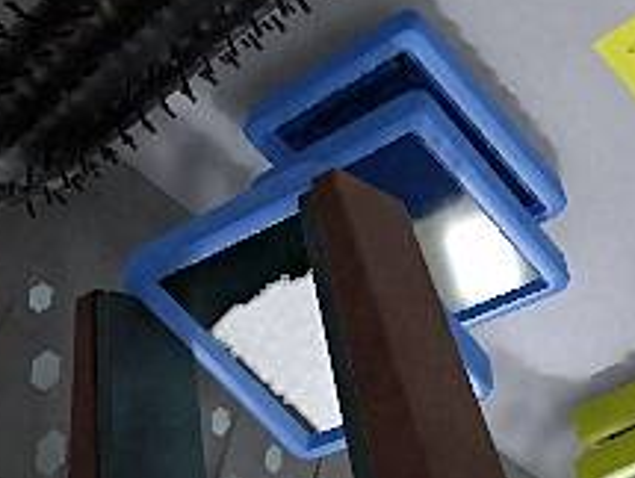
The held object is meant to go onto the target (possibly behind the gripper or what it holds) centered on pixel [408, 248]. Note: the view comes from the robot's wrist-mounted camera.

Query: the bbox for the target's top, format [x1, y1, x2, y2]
[239, 106, 574, 361]

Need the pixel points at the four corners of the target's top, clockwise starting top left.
[239, 203], [423, 106], [574, 292], [396, 361]

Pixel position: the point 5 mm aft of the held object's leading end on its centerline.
[307, 329]

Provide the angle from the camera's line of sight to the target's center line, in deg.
46°

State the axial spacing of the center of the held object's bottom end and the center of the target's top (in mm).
16.7 mm

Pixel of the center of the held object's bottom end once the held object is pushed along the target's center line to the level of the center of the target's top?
[317, 235]

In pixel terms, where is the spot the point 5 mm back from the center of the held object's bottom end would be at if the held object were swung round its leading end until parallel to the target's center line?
[308, 330]

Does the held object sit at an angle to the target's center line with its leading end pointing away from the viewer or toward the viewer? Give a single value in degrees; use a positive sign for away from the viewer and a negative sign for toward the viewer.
2

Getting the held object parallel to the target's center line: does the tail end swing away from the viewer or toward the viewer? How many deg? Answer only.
away, 2°

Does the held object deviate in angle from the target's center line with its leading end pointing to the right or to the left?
right

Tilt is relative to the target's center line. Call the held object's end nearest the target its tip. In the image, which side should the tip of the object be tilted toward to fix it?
Left

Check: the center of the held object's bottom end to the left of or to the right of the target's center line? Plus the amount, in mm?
left, 17.5 mm

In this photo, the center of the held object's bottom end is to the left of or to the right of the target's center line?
left

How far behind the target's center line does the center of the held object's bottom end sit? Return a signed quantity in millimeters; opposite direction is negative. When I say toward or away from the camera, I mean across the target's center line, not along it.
-2.2
